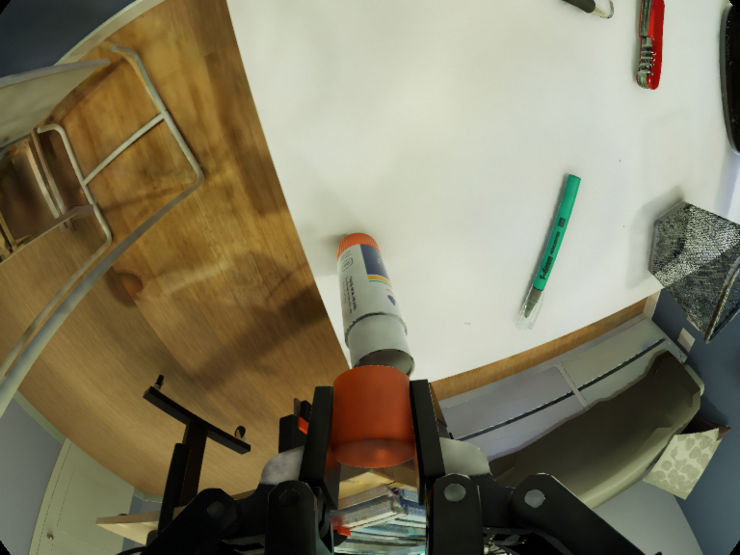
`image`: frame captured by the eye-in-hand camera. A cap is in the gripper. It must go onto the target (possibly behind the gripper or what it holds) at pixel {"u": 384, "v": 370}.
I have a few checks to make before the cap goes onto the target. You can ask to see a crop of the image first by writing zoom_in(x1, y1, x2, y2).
zoom_in(280, 310, 460, 490)
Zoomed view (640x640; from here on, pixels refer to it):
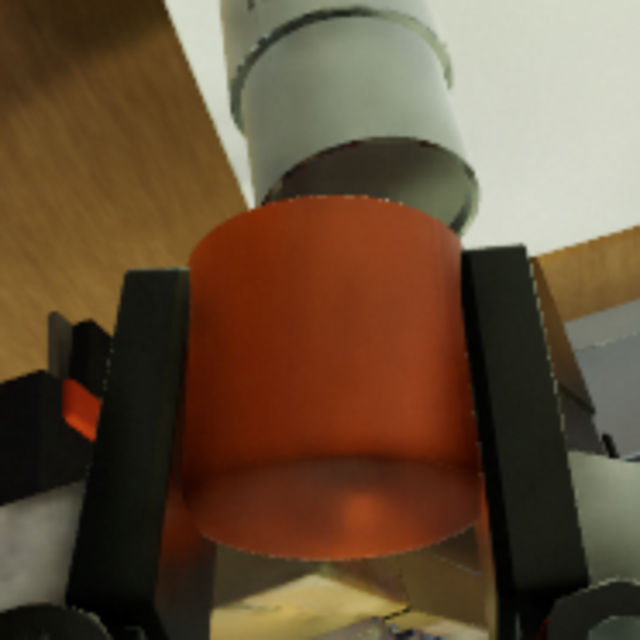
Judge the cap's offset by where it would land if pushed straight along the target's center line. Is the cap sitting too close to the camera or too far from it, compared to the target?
Too close
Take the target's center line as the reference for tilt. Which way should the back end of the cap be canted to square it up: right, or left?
It should be canted right.
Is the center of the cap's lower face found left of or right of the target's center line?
Left
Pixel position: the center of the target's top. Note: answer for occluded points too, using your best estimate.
[370, 215]
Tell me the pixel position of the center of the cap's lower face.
[328, 276]
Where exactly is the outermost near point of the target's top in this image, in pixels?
[356, 139]
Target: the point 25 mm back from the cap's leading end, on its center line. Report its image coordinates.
[338, 513]
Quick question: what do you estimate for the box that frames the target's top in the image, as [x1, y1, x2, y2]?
[256, 136, 480, 283]
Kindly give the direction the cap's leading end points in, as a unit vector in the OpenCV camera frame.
[-0.03, -0.59, 0.80]
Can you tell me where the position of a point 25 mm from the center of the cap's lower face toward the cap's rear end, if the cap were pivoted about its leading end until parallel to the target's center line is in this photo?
[370, 502]
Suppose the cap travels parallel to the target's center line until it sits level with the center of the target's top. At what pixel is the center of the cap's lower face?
[314, 202]
